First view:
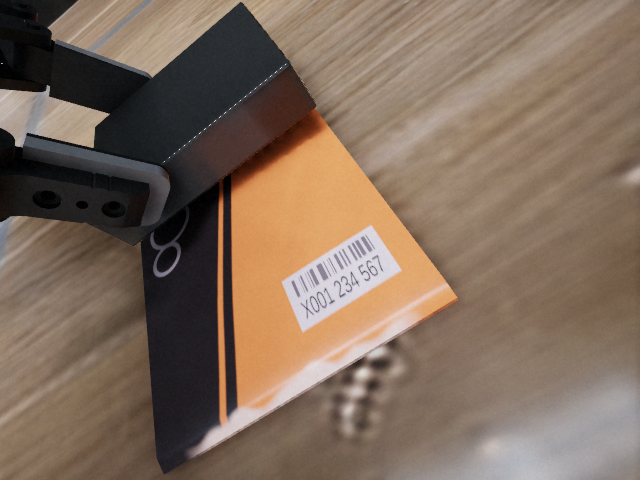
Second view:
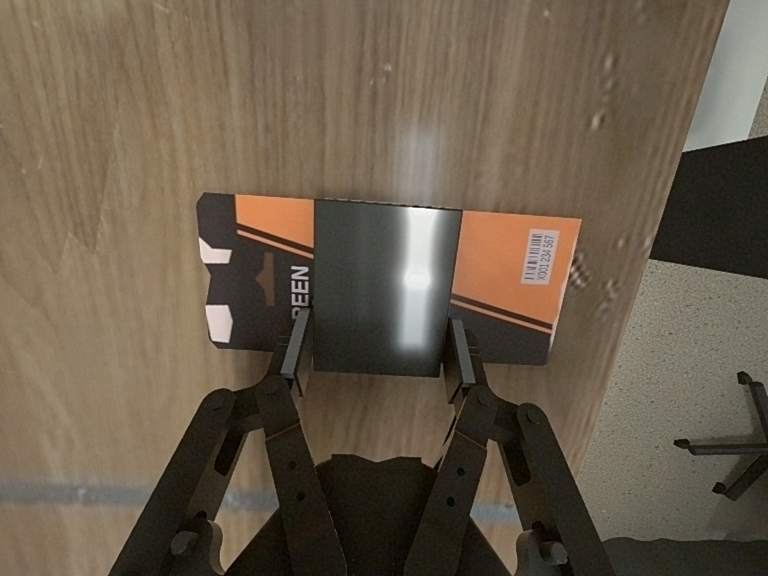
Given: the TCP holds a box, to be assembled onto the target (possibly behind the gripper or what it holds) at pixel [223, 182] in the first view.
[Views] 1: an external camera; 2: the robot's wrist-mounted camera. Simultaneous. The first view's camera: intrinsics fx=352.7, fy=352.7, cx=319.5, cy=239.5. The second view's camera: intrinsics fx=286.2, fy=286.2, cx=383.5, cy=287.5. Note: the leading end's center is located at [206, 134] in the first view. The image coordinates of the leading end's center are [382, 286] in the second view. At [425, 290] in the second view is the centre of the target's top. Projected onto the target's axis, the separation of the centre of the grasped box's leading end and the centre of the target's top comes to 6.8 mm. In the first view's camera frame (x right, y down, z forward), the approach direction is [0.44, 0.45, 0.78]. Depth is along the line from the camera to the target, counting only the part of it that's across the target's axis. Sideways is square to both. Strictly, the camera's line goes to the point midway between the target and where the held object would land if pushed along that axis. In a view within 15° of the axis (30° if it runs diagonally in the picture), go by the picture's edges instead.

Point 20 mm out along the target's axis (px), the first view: [187, 149]
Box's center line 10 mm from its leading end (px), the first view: [188, 117]
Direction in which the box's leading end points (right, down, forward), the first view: [0.46, 0.45, 0.77]
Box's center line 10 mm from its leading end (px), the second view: [382, 291]
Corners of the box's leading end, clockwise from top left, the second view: [321, 198], [453, 208], [433, 360], [319, 354]
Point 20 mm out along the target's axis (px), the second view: [431, 300]
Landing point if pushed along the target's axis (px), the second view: [381, 283]
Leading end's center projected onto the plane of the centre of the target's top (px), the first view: [217, 144]

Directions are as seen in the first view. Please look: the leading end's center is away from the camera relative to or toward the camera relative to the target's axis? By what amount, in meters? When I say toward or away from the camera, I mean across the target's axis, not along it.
0.0236 m away

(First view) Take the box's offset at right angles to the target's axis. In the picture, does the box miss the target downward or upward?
It misses upward in the picture.

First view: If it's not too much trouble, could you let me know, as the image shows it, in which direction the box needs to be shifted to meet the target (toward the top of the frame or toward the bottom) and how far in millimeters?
Toward the bottom of the frame, 9.5 mm

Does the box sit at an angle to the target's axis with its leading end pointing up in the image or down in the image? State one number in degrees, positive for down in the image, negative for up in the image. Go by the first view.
-1

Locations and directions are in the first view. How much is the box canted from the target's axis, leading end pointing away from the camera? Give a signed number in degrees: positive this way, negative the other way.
-1
